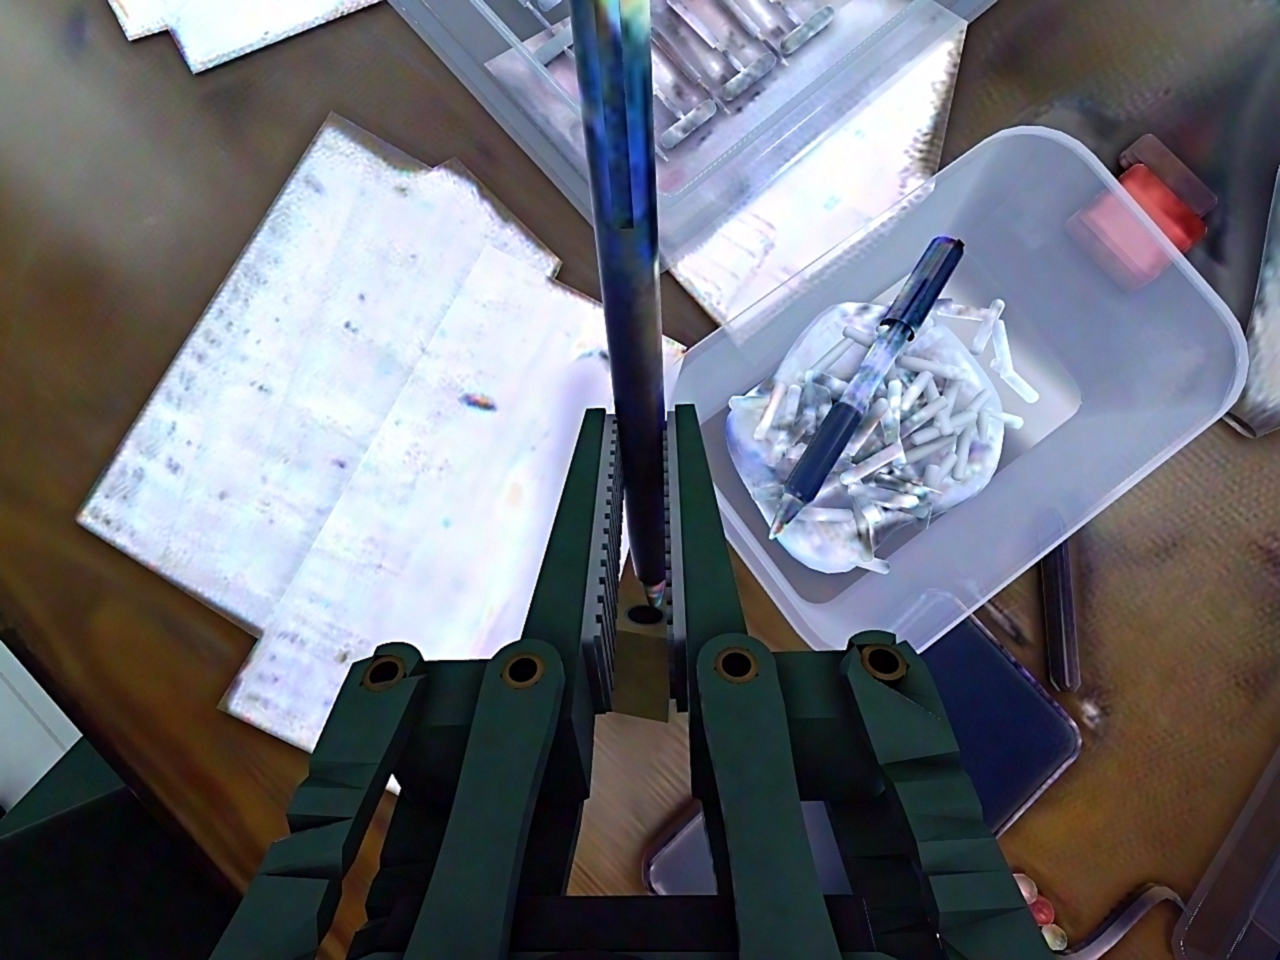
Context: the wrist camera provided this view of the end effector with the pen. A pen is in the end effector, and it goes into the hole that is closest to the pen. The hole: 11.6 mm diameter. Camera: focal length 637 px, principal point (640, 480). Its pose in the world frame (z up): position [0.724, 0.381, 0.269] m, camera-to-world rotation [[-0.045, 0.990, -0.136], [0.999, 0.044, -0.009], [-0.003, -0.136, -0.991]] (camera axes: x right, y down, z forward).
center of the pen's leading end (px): (654, 606)
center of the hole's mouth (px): (645, 614)
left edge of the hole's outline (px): (627, 613)
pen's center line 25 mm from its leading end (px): (651, 557)
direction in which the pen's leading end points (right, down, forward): [0.06, 0.72, 0.69]
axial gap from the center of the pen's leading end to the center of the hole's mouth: 1 mm
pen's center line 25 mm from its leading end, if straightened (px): (658, 535)
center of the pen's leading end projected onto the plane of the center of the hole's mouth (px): (654, 610)
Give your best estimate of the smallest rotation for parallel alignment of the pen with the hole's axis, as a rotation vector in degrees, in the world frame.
[-2, -26, -5]
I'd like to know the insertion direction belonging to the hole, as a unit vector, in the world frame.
[0.90, 0.00, -0.43]
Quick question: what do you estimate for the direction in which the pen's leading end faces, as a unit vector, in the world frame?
[0.62, 0.09, -0.78]
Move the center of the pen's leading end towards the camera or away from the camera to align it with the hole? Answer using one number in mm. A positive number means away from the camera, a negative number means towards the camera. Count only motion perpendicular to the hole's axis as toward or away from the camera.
-3
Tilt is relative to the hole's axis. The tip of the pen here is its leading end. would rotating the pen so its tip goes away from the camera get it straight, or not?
no
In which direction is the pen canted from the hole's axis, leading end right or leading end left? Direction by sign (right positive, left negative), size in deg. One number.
4.5
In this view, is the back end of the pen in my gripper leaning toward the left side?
Yes
